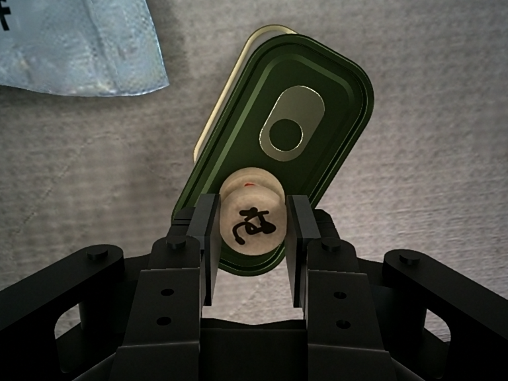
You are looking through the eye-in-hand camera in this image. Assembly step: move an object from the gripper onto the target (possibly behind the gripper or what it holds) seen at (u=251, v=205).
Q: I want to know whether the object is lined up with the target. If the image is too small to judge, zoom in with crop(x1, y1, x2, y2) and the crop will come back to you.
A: crop(190, 150, 320, 280)
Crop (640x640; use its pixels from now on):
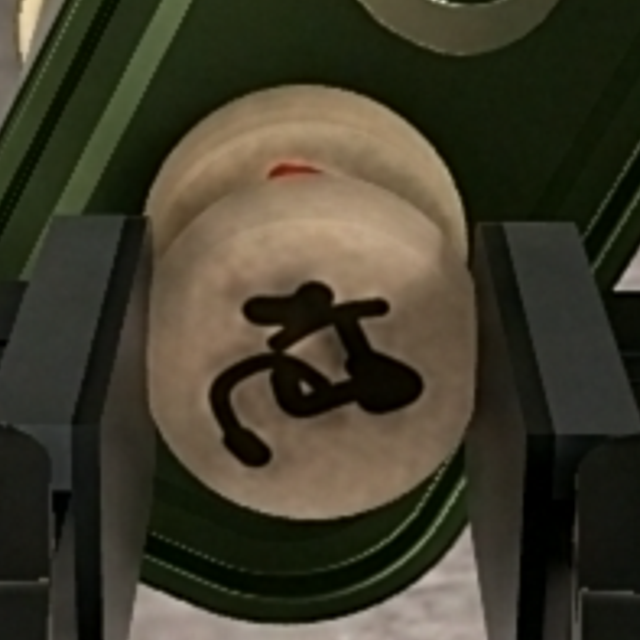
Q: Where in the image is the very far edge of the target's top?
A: [312, 416]
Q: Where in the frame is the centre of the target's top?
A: [305, 274]
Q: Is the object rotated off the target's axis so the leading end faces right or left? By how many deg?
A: 1° right
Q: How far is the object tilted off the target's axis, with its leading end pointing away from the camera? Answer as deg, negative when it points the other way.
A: -1
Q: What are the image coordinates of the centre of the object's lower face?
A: [312, 315]
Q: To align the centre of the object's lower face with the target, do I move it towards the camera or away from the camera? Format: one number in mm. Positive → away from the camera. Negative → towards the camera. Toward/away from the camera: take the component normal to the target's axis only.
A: -2
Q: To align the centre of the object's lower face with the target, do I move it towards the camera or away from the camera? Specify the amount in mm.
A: 2 mm towards
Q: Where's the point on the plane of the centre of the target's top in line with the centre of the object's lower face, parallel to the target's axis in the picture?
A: [311, 300]
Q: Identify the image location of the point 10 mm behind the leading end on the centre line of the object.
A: [312, 378]
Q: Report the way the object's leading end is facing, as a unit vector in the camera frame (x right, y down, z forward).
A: [0.00, -0.39, 0.92]
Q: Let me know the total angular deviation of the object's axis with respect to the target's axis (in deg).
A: 2
